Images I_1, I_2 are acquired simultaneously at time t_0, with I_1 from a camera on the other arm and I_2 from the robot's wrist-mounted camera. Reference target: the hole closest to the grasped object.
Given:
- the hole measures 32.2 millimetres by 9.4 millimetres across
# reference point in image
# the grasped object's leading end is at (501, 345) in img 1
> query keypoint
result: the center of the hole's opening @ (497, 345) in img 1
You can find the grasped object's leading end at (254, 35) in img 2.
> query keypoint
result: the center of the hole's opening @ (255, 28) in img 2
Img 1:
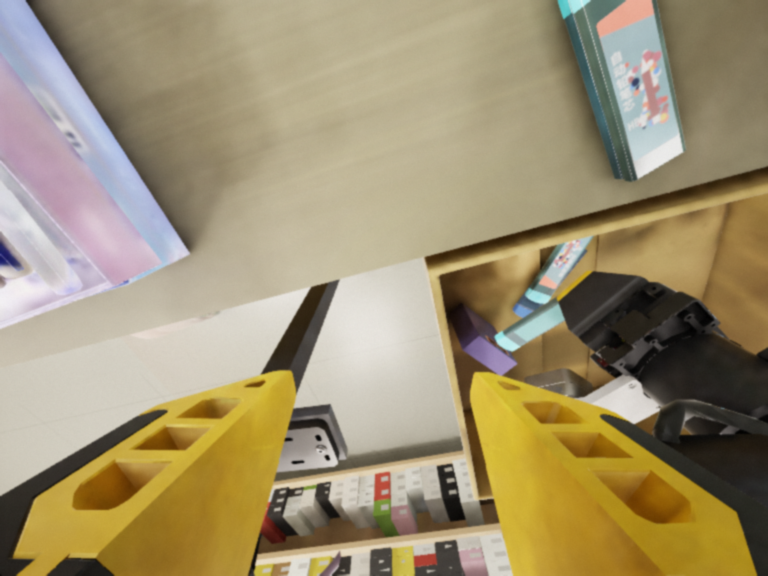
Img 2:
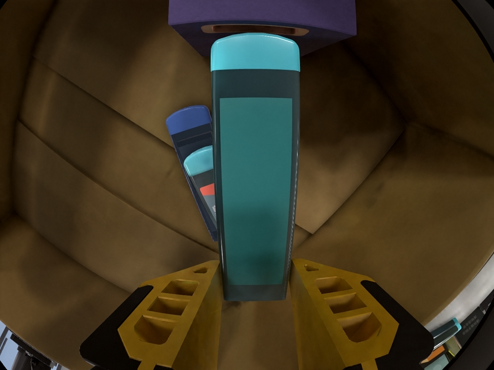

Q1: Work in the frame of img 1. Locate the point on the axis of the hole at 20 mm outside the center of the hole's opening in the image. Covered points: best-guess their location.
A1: (510, 334)

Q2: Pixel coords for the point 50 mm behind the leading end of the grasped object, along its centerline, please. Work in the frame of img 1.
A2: (538, 322)

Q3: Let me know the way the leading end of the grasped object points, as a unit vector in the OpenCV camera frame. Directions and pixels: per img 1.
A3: [-0.60, 0.61, 0.51]

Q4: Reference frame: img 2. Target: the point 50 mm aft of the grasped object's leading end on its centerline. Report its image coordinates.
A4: (256, 168)

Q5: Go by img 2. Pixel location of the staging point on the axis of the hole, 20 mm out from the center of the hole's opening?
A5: (255, 77)

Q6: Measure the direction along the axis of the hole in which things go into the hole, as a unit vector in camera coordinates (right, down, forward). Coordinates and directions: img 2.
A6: [0.00, -0.90, -0.44]

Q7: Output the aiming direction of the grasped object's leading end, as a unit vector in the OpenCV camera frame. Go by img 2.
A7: [-0.01, -0.96, -0.27]

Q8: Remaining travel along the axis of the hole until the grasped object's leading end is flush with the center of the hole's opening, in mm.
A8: 3.7 mm

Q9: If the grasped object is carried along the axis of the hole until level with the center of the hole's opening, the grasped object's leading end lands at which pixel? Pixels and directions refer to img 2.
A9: (254, 26)

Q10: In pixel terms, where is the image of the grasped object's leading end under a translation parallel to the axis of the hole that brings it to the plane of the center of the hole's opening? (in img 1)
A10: (498, 347)

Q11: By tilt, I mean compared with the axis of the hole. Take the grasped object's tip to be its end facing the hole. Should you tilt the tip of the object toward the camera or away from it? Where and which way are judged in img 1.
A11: toward

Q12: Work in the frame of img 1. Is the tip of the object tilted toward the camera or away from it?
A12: away

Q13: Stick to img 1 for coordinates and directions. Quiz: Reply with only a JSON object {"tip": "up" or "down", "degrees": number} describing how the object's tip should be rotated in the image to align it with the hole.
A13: {"tip": "down", "degrees": 7}

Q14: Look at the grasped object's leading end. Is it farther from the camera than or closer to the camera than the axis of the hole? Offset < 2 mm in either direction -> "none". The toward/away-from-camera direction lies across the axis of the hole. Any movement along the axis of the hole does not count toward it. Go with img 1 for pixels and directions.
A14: none

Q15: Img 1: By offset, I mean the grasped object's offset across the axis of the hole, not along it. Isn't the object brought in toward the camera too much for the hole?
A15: Yes

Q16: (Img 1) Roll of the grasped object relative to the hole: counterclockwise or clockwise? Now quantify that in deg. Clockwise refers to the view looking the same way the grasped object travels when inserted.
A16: counterclockwise, 4 degrees

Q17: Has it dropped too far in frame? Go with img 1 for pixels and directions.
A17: Yes

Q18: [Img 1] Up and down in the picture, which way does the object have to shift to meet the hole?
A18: Up
